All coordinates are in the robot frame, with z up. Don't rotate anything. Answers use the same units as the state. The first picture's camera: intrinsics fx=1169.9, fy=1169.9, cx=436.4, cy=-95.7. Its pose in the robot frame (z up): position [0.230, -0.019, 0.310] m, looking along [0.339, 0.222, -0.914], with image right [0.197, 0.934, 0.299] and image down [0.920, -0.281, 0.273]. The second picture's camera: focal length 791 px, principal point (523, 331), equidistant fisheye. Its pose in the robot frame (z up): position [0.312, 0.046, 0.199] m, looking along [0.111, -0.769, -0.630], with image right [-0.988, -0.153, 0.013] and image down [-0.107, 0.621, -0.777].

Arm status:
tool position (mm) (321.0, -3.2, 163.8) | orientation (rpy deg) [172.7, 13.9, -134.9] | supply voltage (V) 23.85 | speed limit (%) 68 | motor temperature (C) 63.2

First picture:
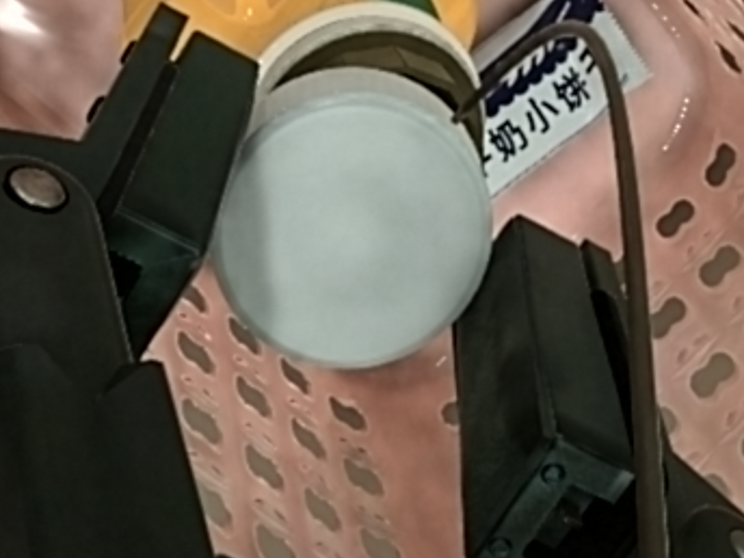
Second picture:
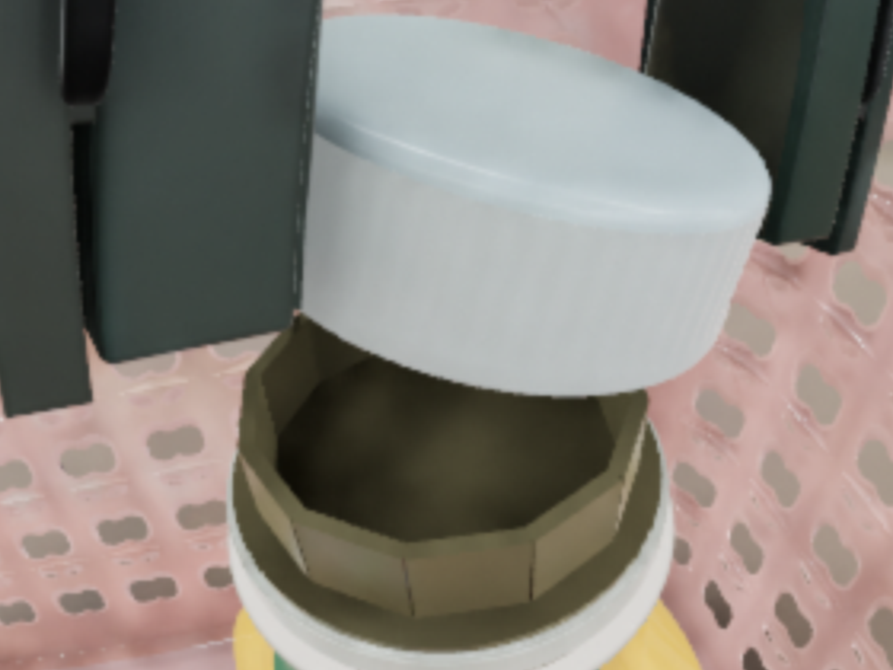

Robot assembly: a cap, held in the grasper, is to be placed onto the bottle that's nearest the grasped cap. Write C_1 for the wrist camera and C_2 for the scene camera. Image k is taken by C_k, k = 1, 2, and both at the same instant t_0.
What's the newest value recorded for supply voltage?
23.85 V
